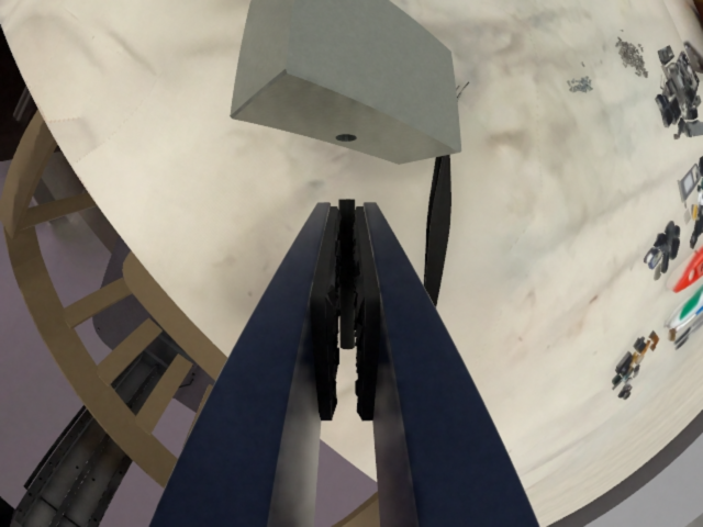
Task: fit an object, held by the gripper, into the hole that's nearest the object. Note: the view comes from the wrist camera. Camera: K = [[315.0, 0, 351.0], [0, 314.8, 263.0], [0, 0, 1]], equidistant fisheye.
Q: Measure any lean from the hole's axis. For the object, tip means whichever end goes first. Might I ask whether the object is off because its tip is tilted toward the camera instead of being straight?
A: Yes

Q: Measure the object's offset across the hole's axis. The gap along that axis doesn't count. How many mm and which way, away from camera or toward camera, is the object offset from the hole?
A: 8.3 mm away from the camera.
